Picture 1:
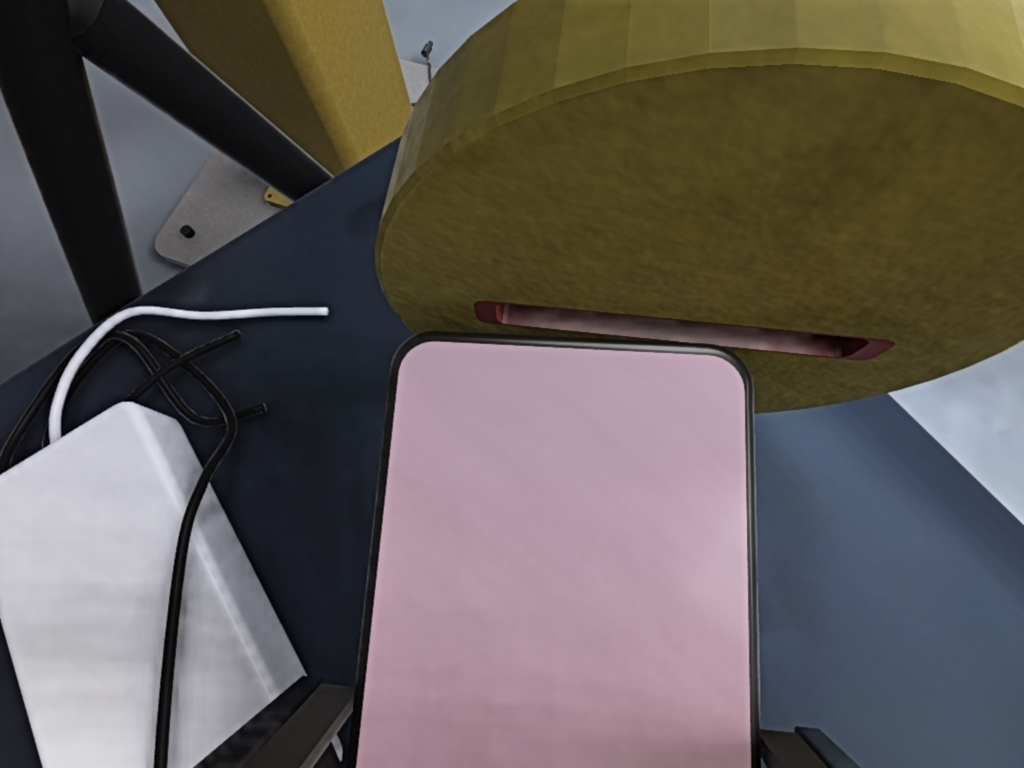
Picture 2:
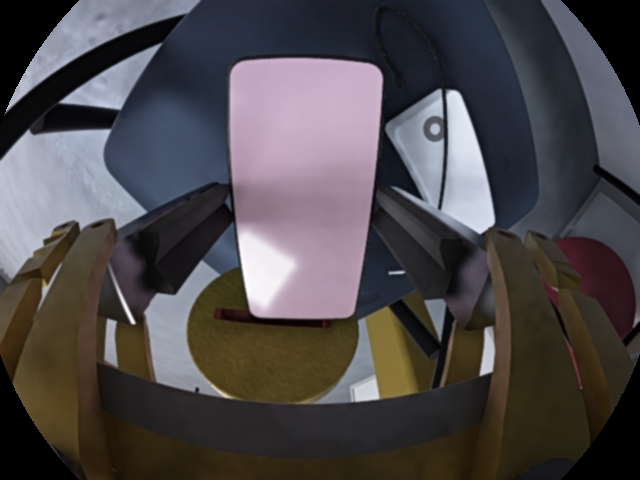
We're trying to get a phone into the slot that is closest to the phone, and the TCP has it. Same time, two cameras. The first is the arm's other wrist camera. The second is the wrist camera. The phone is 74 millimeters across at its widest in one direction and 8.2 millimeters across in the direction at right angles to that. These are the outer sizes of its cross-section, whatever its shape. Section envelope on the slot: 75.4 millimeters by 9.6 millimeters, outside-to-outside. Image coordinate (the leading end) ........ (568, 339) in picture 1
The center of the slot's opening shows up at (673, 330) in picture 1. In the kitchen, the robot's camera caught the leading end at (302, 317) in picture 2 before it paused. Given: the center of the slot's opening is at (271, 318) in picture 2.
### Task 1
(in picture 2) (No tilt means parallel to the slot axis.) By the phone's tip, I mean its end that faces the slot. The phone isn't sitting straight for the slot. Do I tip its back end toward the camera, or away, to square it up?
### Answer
Toward
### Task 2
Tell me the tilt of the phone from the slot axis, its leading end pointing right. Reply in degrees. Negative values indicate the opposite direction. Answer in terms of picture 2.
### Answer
+3
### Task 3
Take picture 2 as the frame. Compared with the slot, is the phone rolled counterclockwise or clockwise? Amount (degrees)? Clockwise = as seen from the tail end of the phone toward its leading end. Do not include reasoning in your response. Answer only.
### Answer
0°
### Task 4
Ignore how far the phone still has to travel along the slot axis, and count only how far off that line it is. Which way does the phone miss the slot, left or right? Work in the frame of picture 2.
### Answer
right
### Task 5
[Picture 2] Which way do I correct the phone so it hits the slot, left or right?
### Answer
left
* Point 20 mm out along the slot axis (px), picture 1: (670, 422)
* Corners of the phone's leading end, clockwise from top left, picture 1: (411, 326), (735, 342), (721, 351), (419, 337)
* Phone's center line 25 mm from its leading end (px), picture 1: (563, 458)
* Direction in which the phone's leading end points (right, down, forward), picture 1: [0.07, -0.98, 0.18]
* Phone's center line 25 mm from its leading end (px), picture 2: (302, 289)
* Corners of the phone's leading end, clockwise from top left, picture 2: (256, 311), (348, 312), (350, 320), (254, 319)
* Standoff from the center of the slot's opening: 4.2 mm
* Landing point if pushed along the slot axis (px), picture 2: (301, 320)
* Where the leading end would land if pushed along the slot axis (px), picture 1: (570, 321)
